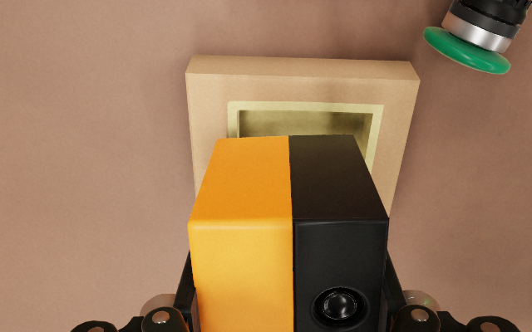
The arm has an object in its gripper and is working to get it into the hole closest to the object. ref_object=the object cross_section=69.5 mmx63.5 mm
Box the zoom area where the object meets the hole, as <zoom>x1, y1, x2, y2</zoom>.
<zoom>130, 22, 440, 332</zoom>
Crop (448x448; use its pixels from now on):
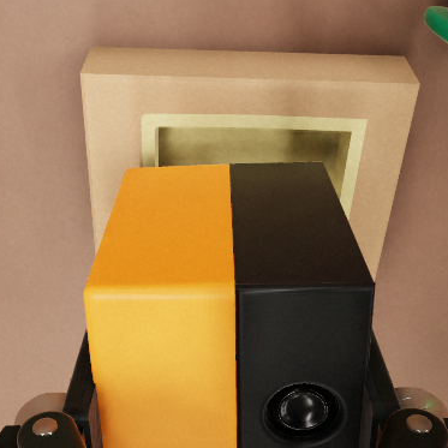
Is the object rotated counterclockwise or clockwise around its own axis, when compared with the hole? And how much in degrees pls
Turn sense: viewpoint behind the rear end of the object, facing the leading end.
3.4° counterclockwise
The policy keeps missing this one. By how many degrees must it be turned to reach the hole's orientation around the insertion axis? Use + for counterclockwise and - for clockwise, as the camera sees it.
-3.4°
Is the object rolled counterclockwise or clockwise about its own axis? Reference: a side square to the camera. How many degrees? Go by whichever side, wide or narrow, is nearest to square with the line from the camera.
0.5° clockwise
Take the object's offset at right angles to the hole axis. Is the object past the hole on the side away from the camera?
Yes
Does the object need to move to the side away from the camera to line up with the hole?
No
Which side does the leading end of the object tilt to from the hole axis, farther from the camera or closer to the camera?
Farther
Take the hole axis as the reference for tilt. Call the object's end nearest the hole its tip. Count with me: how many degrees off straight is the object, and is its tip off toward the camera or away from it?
11.5 degrees, away from the camera.
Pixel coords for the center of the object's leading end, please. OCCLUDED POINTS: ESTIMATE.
(225, 257)
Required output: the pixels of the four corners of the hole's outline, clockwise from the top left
(154, 124), (352, 130), (323, 291), (157, 285)
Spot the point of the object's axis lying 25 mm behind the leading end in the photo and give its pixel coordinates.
(226, 295)
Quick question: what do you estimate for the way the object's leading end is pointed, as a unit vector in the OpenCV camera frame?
[0.03, -0.40, 0.91]
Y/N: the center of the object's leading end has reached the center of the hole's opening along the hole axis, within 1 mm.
No
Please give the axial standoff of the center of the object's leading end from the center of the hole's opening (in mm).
18.9
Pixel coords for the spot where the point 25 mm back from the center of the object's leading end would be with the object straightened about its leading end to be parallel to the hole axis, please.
(226, 308)
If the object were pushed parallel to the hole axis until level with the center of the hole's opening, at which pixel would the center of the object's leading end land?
(225, 224)
